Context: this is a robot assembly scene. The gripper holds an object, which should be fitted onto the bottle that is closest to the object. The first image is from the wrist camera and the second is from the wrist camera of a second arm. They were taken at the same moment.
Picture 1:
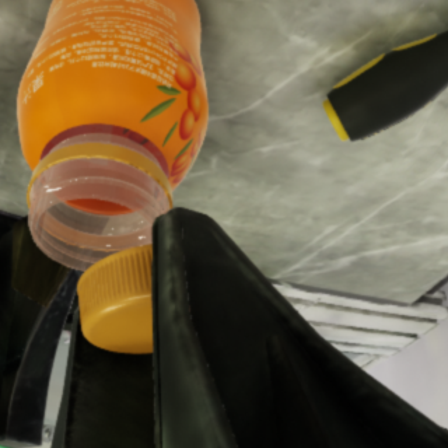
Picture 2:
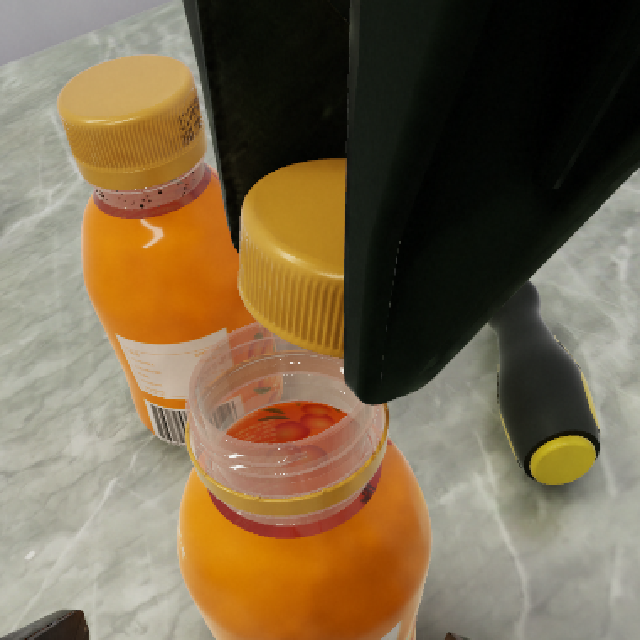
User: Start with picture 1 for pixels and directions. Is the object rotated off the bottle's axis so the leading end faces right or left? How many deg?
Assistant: left, 10°
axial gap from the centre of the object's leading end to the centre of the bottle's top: 9.3 mm
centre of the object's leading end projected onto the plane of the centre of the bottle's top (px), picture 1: x=157, y=253
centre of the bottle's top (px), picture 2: x=279, y=378
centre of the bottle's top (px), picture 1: x=95, y=238
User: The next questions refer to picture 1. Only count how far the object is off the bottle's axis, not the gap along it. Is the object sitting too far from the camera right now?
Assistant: Yes
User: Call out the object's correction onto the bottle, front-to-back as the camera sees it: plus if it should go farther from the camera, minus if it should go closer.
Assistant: -4.4 mm
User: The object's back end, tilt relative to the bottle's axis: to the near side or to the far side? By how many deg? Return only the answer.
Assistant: far side, 5°
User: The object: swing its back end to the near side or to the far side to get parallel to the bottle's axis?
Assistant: near side
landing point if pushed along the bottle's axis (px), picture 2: x=354, y=335
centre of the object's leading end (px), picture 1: x=156, y=282
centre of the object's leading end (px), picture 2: x=354, y=290
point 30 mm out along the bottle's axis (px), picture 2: x=254, y=208
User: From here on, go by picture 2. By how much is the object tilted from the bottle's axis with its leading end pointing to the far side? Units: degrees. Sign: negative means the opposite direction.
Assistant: -5
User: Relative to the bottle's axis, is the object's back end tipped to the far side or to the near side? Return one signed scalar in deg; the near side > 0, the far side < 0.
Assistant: -5
